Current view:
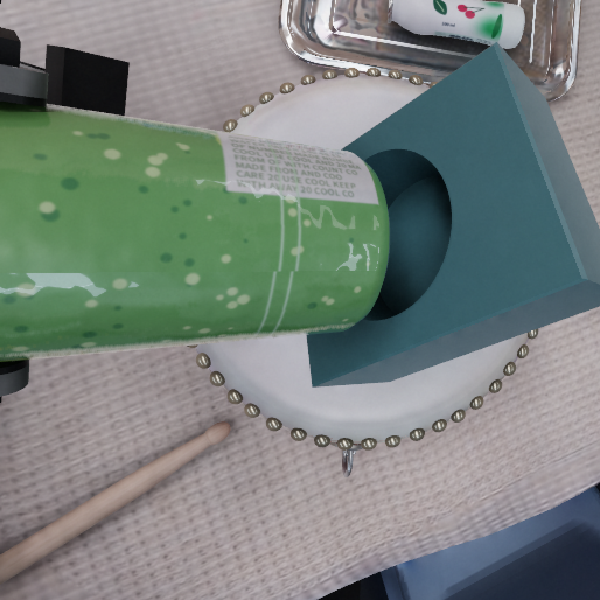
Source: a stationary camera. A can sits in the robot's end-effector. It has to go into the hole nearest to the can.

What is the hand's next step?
Swing the can's back end 12.7° up in the image and 17.1° toward the camera, pivoting on its leading end. Shift the can 5 mm up in the image and 3 mm away from the camera. Then slide it straight in.
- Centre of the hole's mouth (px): (378, 231)
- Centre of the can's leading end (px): (355, 241)
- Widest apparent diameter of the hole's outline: 176 px
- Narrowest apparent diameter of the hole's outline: 127 px
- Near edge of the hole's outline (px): (447, 251)
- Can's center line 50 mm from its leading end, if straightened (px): (205, 199)
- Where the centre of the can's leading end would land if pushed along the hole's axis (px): (381, 248)
